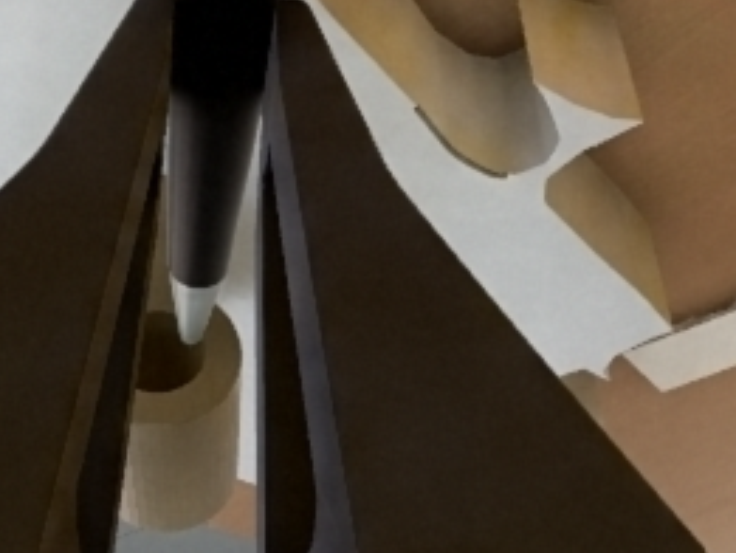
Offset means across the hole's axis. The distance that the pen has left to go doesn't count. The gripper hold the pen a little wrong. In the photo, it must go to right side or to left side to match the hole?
Left side

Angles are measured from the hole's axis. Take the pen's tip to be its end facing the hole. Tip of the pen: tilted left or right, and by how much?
Left by 3.4°

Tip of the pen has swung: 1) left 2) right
1

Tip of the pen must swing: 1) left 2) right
2

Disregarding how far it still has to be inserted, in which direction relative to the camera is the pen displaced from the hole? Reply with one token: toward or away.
away

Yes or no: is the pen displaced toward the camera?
No
